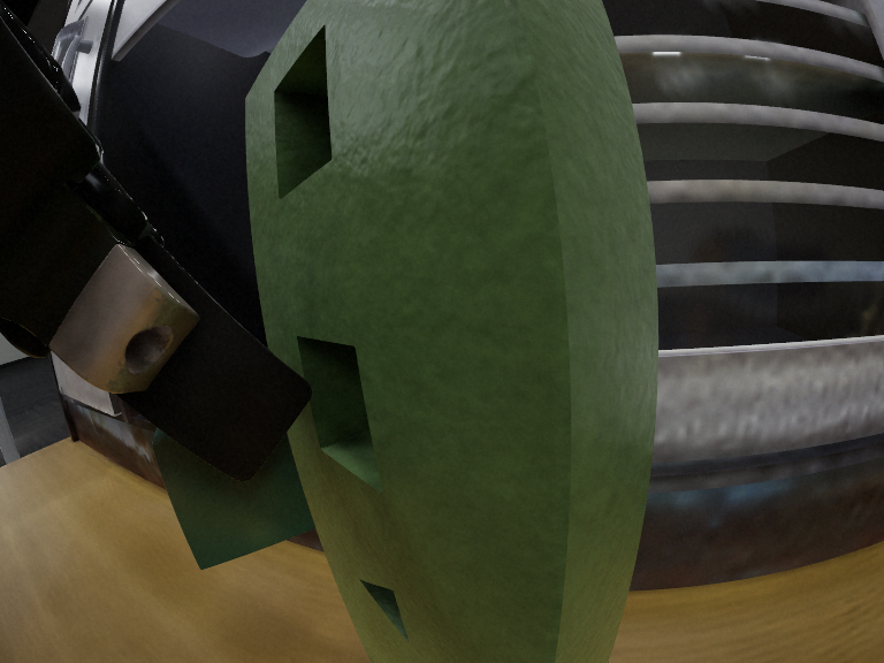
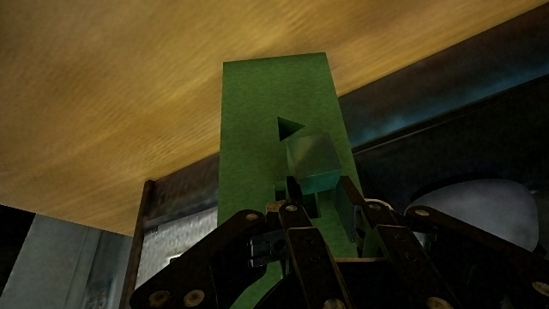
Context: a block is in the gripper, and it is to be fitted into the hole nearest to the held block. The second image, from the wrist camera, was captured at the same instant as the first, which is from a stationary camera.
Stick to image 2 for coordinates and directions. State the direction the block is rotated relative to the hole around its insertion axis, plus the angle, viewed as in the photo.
counterclockwise, 8°

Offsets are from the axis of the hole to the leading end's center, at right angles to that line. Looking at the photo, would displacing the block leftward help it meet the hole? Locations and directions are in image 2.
Yes

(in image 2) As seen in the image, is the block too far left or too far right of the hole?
Too far right

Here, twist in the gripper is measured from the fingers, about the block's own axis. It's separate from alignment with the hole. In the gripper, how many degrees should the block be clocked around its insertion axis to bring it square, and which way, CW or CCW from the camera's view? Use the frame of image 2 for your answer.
11° CW

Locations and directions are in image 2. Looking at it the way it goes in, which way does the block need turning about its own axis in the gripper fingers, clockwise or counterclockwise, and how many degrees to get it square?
11° clockwise

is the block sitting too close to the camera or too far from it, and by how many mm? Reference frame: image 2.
too far from the camera, 13 mm
